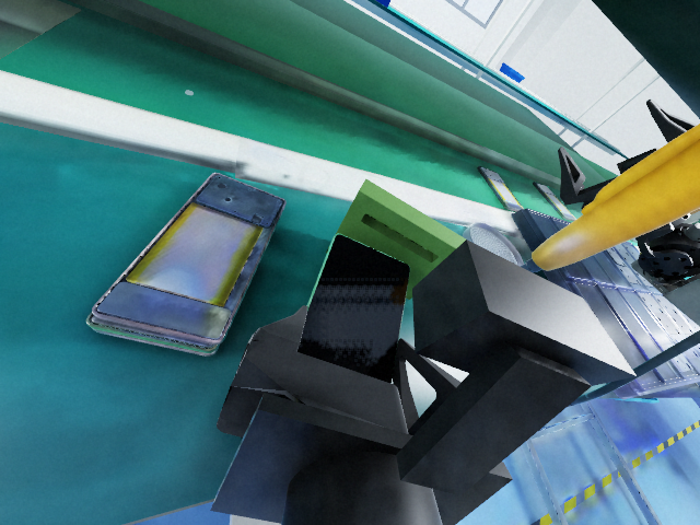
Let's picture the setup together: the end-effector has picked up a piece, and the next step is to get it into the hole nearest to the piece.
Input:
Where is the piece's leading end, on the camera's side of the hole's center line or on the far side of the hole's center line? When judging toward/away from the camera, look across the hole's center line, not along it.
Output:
far side

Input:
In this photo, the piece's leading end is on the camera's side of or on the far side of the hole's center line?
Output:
far side

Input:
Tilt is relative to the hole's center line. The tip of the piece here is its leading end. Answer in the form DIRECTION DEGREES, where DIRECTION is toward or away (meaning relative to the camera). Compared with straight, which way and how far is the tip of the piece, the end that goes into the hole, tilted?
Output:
toward 14

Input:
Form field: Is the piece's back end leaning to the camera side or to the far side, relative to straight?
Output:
The back end leans 14° to the far side.

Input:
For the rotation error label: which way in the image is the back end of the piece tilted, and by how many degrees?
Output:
Right, 4°

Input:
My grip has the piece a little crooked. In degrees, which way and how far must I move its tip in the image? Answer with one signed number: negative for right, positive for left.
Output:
-4°

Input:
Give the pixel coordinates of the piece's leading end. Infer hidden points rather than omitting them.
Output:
(373, 250)

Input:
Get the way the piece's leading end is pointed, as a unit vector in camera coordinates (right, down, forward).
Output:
[0.27, -0.85, 0.46]

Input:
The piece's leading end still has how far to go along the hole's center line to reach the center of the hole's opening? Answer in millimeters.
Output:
21.4 mm

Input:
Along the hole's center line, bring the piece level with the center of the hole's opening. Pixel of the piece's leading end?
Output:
(378, 236)

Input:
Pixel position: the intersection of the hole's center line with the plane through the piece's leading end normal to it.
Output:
(395, 253)
